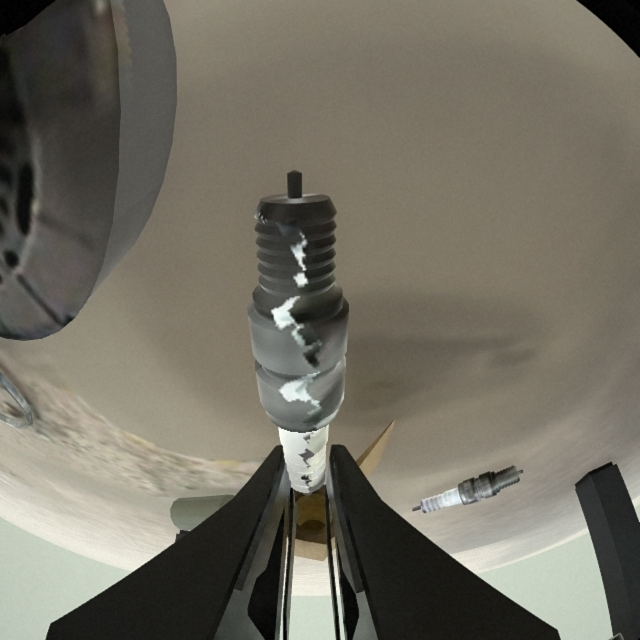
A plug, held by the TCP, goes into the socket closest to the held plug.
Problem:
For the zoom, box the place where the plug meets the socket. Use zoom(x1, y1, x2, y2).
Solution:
zoom(230, 370, 420, 560)
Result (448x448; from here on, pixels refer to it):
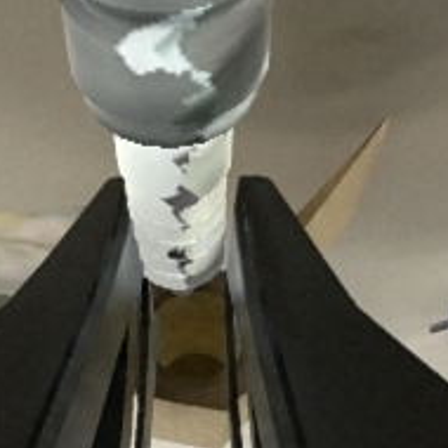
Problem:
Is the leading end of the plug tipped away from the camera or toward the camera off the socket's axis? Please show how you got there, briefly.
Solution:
If it were straight, the plug would be seen about 20° from end-on
It's seen about 29° from end-on
Its tail end leans 29 - 20 = 9° away from the camera, so its leading end points toward the camera
Final answer: Toward
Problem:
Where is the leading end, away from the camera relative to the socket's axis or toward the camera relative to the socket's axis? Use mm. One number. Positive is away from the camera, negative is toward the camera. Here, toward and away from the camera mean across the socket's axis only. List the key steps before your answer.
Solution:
Leading end at (182, 286), socket at (196, 334)
Gap along the axis ≈ 14.9 mm
Pushed straight in, it lands at (183, 318)
Its miss has a component of 15.9 px away from the camera
Scale that way ≈ 6.17 px/mm
Offset = 15.9 / 6.17 = 2.6 mm
Final answer: 2.6
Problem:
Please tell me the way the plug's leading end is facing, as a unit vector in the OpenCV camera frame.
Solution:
[0.00, 0.86, 0.51]
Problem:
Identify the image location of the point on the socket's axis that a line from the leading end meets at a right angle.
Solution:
(196, 303)
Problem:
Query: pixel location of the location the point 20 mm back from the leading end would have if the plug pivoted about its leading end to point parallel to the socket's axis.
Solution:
(178, 226)
